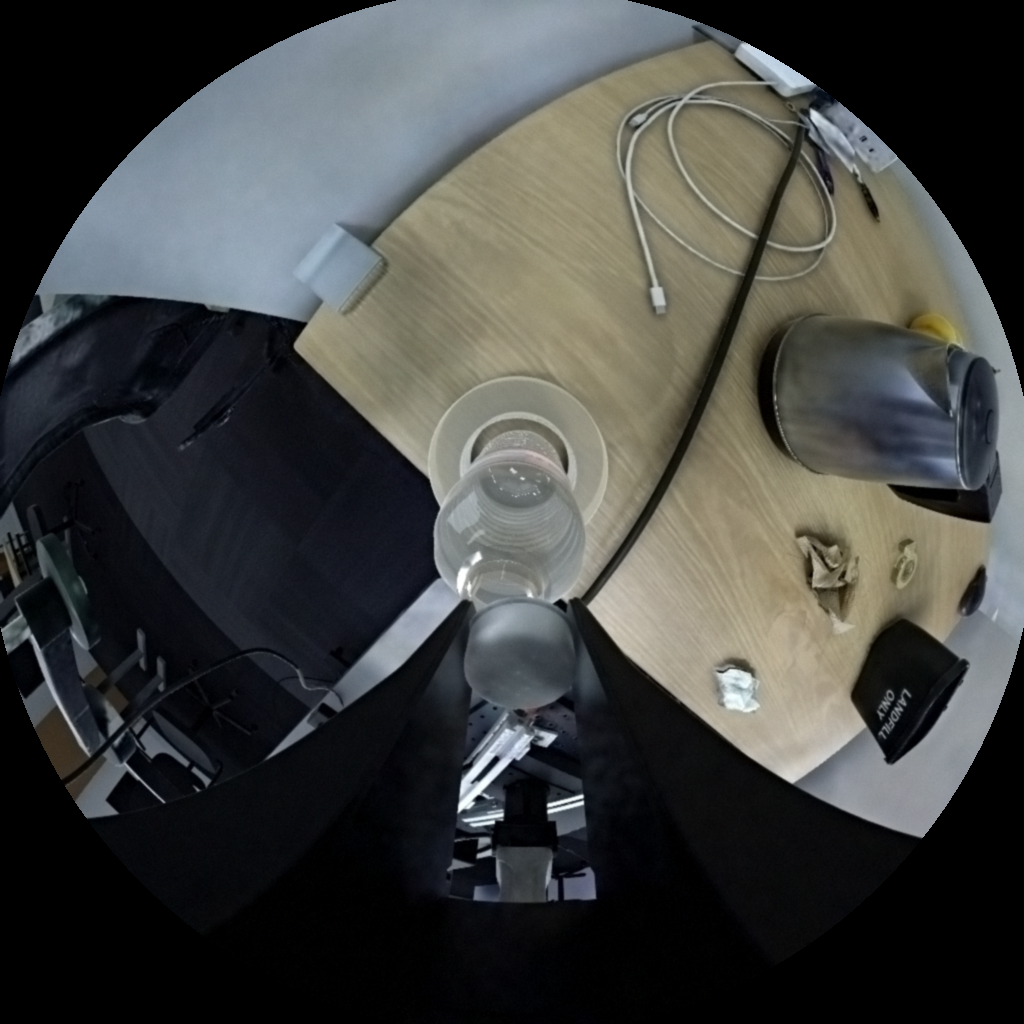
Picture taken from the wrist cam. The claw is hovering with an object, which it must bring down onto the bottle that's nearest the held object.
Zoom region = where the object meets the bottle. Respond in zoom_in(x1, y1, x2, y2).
zoom_in(400, 540, 620, 760)
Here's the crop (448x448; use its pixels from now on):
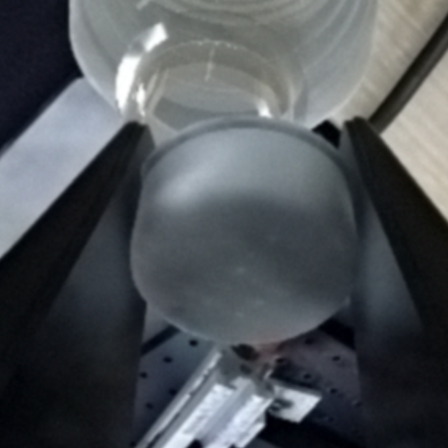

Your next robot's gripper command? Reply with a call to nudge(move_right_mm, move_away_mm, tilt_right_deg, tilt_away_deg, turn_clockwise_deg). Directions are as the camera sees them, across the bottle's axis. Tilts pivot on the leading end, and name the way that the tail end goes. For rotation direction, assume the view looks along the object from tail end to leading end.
nudge(-6.2, 0.2, 0, 1, 0)
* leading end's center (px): [246, 208]
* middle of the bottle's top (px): [206, 140]
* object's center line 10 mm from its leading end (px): [244, 262]
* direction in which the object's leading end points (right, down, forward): [0.04, -0.31, 0.95]
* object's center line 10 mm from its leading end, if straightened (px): [243, 263]
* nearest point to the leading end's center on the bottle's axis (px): [197, 206]
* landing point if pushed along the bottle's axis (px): [249, 143]
